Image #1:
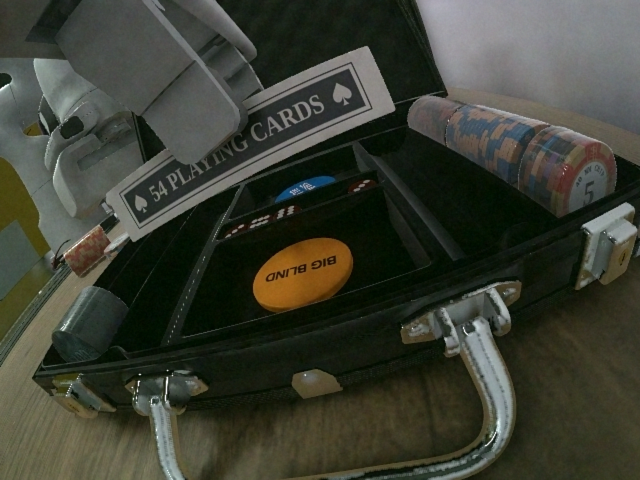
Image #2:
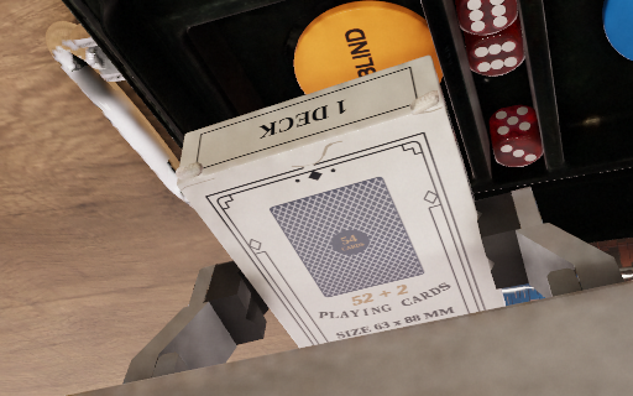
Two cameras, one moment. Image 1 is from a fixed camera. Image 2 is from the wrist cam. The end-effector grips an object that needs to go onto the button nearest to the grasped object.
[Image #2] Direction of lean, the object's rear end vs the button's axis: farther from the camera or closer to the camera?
closer
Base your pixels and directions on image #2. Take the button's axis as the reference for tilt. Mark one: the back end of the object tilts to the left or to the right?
right
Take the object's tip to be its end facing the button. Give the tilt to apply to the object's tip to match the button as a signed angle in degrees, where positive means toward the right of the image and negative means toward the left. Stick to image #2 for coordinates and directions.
+5°
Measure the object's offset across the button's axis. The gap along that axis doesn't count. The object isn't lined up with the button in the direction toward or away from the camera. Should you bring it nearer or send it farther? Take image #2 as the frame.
Nearer
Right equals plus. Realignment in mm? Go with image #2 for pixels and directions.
2 mm
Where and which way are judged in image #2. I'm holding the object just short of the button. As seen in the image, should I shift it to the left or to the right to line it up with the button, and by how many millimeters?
To the right, 2 mm
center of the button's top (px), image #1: [299, 268]
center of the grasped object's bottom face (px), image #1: [262, 162]
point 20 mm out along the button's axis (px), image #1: [282, 232]
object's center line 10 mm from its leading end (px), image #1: [250, 138]
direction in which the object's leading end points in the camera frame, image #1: [0.42, 0.83, 0.37]
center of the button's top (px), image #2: [368, 70]
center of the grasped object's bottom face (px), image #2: [359, 211]
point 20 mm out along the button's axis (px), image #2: [367, 114]
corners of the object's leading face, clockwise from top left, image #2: [183, 132], [430, 52], [497, 274], [311, 317]
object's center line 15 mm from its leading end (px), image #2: [363, 252]
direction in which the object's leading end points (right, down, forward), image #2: [-0.02, -0.72, 0.69]
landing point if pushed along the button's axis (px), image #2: [363, 84]
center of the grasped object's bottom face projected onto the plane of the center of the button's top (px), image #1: [311, 269]
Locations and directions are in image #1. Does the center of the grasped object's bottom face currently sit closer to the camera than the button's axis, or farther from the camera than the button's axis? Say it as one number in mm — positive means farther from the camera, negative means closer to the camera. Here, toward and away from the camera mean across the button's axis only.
-5
